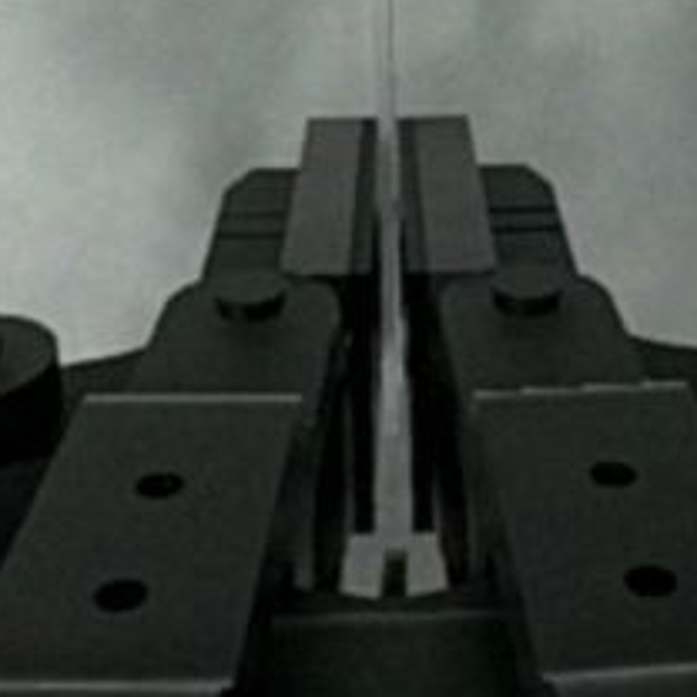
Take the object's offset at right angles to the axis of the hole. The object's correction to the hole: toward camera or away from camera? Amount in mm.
Toward camera, 2.6 mm.

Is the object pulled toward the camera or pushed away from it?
pushed
